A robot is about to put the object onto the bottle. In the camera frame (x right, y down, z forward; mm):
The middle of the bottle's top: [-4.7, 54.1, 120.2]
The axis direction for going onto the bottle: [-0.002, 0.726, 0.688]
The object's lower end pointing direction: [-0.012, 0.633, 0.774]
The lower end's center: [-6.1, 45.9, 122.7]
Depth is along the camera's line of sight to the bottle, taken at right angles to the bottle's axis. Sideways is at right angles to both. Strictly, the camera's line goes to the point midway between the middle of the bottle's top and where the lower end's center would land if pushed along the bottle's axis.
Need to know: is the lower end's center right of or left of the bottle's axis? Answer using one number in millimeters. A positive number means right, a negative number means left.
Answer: -1
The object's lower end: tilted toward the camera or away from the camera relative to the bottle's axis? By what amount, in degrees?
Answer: away, 7 deg
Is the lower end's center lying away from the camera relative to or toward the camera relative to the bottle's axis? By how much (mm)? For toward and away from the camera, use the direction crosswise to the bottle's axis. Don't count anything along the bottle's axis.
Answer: away, 8 mm
